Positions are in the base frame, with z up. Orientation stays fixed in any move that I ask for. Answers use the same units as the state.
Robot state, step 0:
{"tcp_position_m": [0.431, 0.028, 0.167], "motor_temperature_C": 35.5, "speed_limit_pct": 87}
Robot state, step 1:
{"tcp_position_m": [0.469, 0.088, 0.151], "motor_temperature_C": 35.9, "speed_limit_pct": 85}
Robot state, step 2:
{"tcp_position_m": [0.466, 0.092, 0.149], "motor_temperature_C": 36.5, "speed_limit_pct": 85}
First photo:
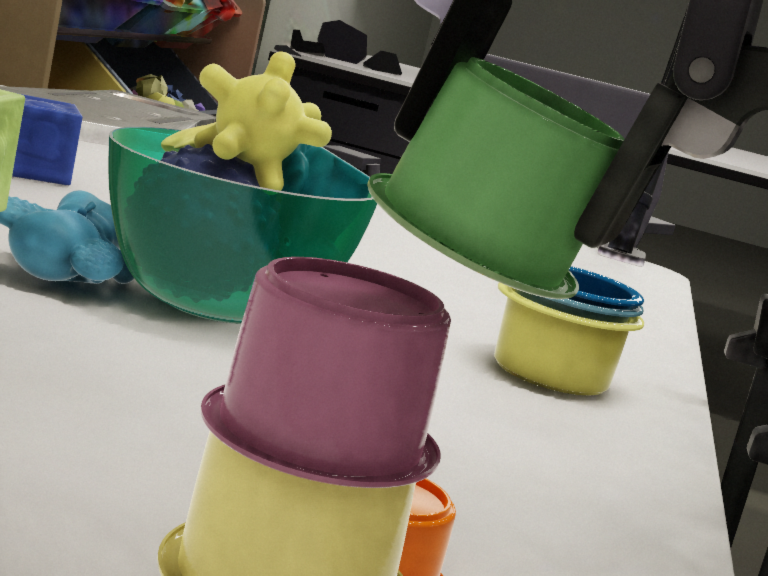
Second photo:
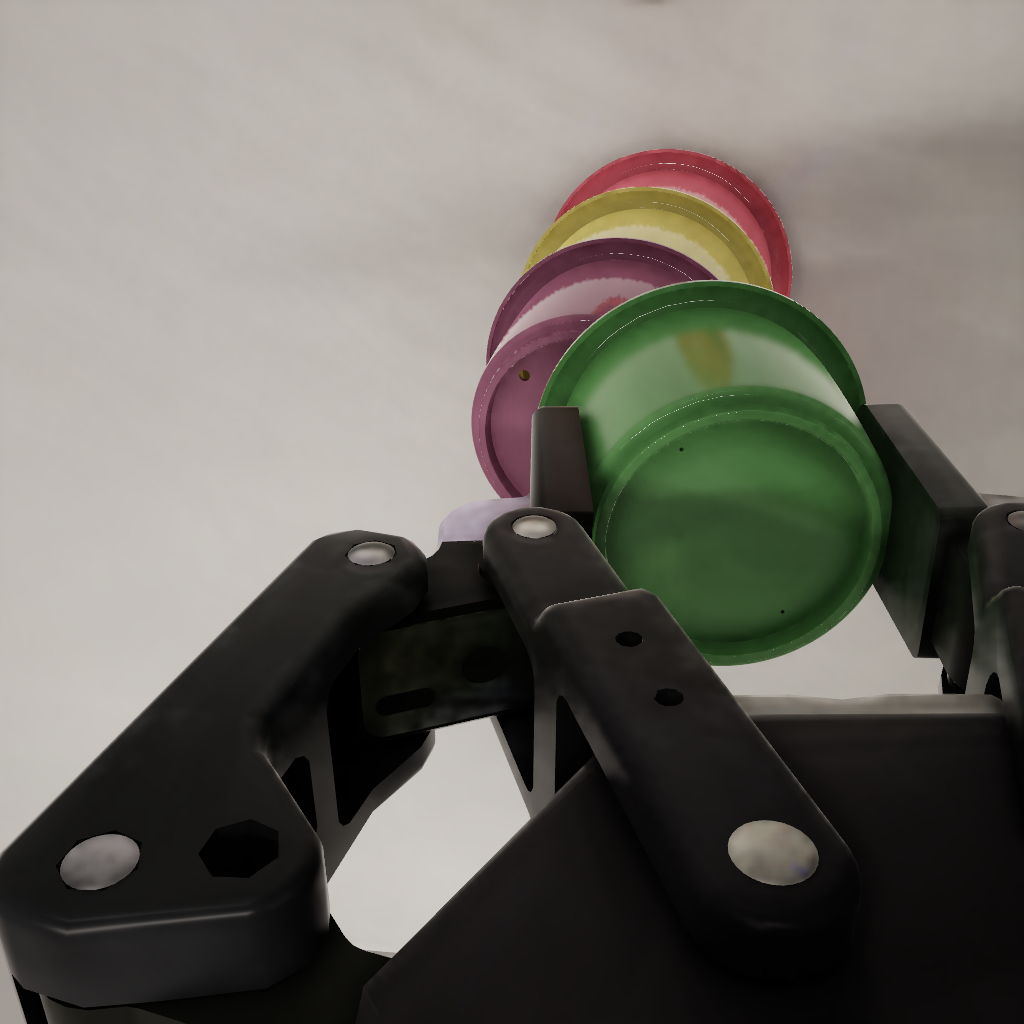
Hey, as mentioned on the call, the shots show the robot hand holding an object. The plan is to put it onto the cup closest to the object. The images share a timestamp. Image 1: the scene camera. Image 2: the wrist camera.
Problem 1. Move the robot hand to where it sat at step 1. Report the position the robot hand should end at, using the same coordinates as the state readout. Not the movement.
[0.469, 0.088, 0.151]

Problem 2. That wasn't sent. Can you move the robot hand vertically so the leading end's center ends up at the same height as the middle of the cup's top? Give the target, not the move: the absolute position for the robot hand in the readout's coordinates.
[0.466, 0.092, 0.132]

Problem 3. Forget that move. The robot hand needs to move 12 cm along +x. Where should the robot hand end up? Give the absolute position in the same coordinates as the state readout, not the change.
[0.586, 0.092, 0.149]
